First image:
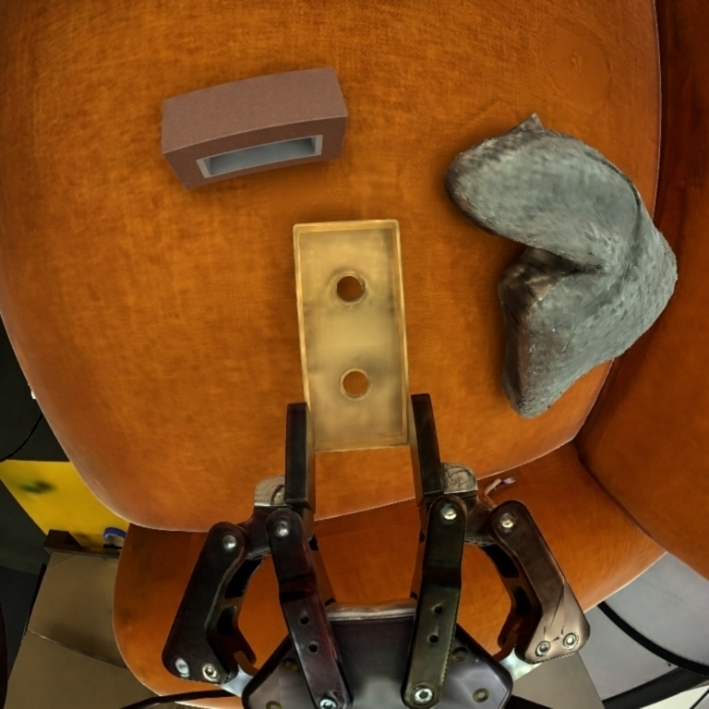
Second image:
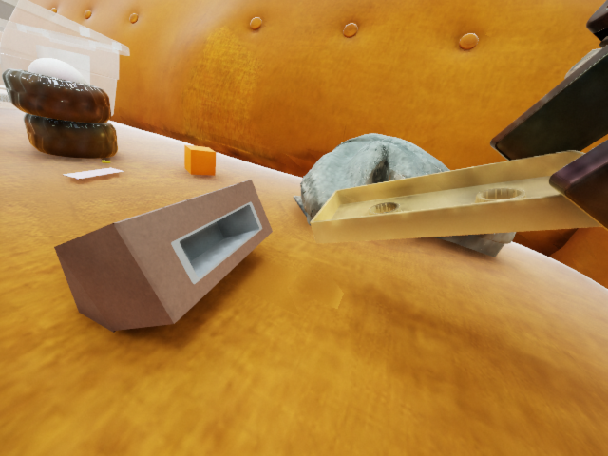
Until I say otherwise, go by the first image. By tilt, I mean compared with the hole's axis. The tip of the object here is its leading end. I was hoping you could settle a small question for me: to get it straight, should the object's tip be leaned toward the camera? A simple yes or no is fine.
No

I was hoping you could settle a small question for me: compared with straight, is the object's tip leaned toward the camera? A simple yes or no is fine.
Yes

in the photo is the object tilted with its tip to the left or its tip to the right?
right

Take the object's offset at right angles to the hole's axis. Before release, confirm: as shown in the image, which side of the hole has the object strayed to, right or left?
Right

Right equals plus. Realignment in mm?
-26.7 mm

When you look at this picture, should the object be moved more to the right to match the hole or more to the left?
left

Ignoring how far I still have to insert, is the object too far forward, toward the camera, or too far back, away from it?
It's too far back.
